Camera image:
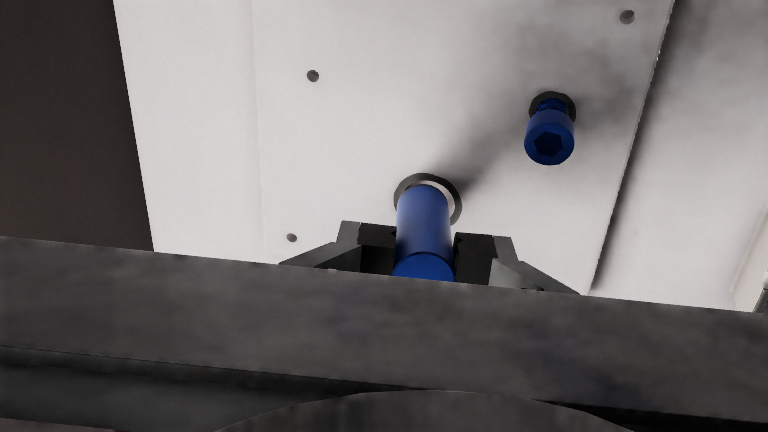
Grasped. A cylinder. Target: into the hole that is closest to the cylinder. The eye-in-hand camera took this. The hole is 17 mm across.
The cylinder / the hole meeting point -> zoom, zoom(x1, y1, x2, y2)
zoom(300, 40, 570, 310)
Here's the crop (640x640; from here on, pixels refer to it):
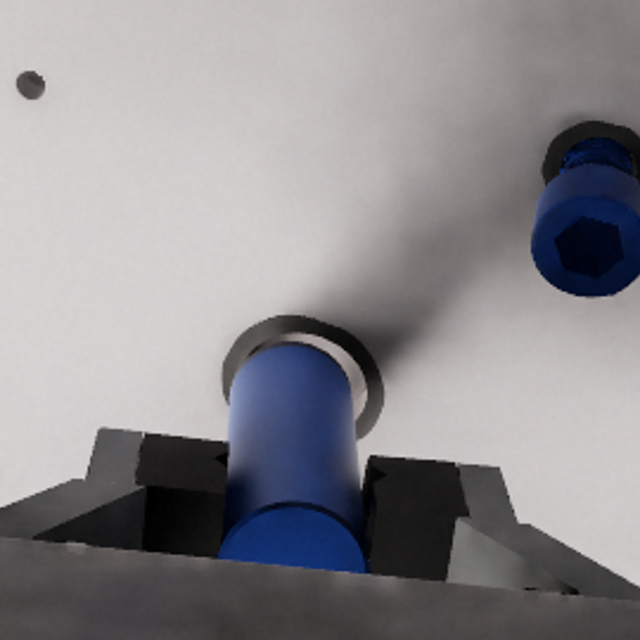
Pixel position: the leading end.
(290, 397)
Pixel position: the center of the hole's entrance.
(302, 388)
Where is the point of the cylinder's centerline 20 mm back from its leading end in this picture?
(291, 459)
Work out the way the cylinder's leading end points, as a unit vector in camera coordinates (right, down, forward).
[0.04, -0.38, 0.92]
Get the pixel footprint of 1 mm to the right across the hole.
7.5
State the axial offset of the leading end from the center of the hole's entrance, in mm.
6
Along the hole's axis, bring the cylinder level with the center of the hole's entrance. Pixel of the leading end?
(298, 373)
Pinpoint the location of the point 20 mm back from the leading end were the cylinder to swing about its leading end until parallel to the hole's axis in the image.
(261, 488)
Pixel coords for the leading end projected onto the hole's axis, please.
(295, 411)
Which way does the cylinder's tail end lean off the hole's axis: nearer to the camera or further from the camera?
Nearer
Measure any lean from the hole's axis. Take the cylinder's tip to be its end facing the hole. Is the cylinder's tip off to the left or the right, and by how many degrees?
The left, 7°
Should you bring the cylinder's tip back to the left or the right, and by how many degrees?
The right, 7°
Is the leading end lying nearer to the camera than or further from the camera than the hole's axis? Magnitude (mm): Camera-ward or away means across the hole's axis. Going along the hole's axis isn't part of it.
2 mm nearer
